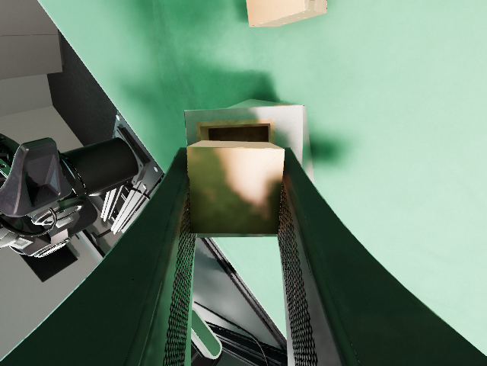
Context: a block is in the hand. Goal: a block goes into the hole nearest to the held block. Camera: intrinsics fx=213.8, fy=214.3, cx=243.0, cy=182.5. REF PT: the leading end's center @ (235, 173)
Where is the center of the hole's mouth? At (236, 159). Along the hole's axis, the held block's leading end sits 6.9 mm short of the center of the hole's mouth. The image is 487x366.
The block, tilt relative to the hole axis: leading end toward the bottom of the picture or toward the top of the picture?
Up
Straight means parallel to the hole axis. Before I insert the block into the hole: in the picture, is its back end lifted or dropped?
Dropped
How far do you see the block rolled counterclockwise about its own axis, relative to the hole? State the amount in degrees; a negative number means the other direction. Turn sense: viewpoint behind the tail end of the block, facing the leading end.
-4
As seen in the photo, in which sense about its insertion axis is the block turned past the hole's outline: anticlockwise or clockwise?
clockwise
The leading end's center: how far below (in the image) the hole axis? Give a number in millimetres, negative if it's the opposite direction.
+6.3
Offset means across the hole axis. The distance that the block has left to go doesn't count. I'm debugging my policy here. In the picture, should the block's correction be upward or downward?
Upward
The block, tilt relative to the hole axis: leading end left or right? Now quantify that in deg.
Left, 6°
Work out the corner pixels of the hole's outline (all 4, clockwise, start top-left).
(200, 126), (270, 123), (271, 190), (205, 192)
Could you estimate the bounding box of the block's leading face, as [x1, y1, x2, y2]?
[201, 140, 270, 204]
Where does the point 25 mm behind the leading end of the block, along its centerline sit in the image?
(235, 189)
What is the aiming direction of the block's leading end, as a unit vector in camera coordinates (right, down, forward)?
[-0.04, -0.25, 0.97]
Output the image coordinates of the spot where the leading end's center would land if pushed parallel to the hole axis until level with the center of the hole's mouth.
(236, 171)
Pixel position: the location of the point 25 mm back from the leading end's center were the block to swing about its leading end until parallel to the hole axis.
(228, 184)
